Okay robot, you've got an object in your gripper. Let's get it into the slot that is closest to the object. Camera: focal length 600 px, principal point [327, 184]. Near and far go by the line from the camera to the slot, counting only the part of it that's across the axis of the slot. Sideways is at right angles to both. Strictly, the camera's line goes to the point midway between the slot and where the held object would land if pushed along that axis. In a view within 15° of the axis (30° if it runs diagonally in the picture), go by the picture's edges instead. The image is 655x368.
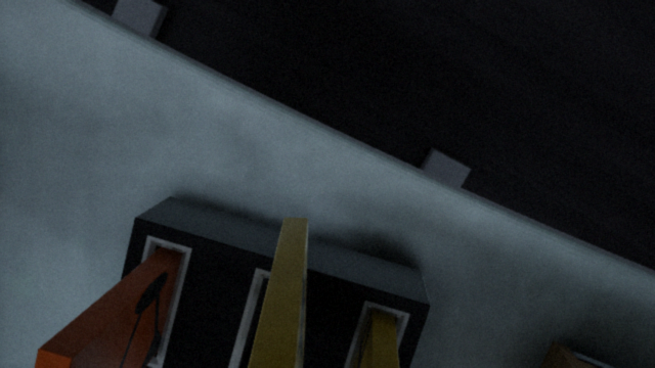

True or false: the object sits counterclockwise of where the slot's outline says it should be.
True.
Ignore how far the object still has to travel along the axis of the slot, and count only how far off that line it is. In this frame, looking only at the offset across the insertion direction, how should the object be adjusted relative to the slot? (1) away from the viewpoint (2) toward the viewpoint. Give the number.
1
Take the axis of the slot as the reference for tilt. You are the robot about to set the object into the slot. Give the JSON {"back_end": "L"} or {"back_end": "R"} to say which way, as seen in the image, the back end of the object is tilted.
{"back_end": "R"}
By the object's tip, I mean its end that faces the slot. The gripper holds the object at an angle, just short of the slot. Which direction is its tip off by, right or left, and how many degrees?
Left, 4.7 degrees
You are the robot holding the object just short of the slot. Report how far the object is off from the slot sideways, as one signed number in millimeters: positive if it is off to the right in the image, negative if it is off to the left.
+2.4 mm
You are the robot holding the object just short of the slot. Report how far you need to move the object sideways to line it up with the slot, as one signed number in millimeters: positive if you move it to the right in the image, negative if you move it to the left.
-2.4 mm
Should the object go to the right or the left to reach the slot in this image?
The left
